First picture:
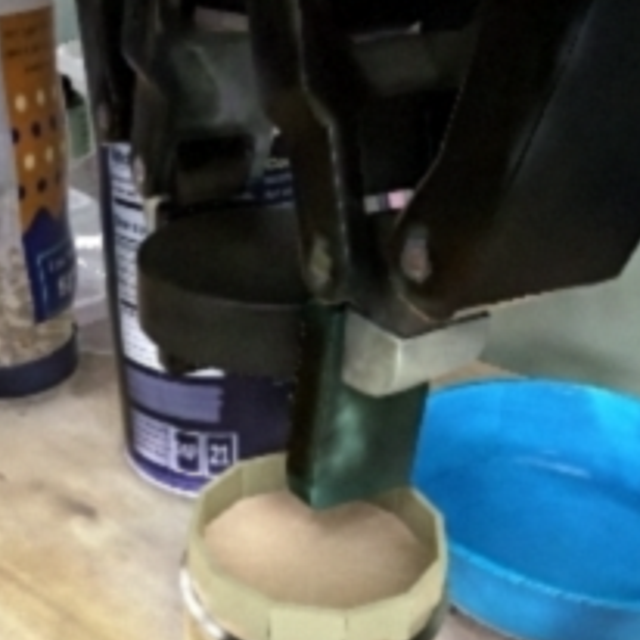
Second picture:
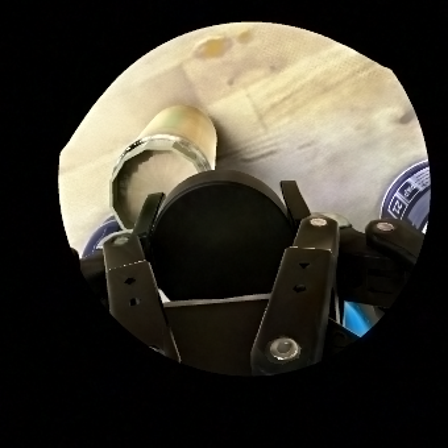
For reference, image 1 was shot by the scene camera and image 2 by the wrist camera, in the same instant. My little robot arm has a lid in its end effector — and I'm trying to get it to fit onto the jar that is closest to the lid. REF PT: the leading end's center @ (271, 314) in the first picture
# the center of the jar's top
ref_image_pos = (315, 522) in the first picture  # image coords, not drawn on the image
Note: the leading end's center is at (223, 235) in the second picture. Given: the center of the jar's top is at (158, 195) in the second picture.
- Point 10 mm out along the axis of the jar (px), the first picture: (319, 476)
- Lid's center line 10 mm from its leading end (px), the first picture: (274, 263)
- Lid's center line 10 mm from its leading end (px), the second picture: (222, 249)
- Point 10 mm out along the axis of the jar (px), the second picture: (154, 205)
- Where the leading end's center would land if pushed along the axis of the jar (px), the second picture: (223, 205)
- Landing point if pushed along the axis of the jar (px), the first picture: (266, 434)
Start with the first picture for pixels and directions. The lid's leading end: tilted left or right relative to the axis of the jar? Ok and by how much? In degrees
0 deg
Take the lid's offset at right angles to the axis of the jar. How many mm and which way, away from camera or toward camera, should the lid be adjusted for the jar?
27 mm toward the camera.
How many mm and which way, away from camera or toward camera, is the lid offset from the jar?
27 mm away from the camera.
